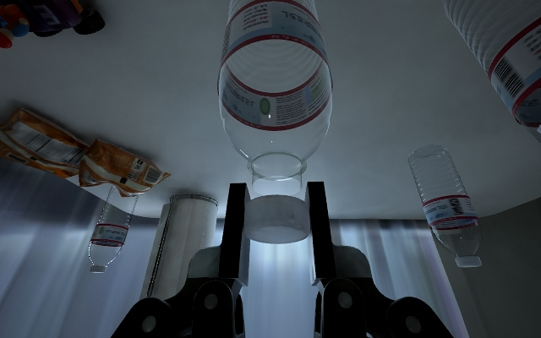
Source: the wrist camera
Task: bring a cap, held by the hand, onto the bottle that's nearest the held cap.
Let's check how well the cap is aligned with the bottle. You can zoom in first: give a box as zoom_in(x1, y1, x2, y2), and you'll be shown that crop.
zoom_in(220, 150, 320, 250)
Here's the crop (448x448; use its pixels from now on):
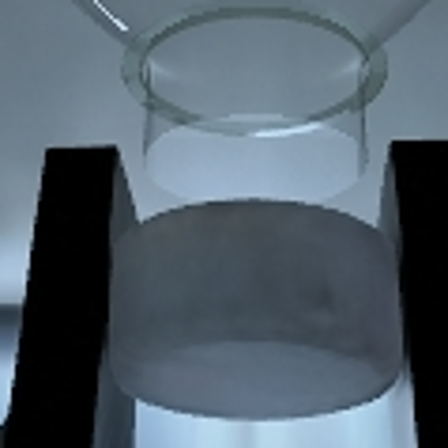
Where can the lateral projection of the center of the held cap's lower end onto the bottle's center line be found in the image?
(254, 256)
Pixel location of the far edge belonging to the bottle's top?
(254, 209)
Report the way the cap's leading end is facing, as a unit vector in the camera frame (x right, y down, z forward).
[0.02, -0.83, 0.55]
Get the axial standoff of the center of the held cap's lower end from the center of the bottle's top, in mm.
9.4
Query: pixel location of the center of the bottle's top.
(254, 166)
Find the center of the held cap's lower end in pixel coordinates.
(253, 263)
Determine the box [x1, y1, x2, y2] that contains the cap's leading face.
[107, 196, 400, 316]
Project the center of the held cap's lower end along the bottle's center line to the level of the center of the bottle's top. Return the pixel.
(253, 174)
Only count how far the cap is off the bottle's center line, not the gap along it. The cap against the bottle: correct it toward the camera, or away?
toward the camera
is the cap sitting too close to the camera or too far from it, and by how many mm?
too far from the camera, 2.0 mm
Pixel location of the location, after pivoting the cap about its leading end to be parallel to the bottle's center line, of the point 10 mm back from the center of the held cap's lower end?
(253, 367)
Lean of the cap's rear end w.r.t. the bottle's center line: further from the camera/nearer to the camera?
Nearer
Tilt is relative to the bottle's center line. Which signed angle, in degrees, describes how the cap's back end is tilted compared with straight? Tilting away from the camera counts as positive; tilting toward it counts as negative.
-4°
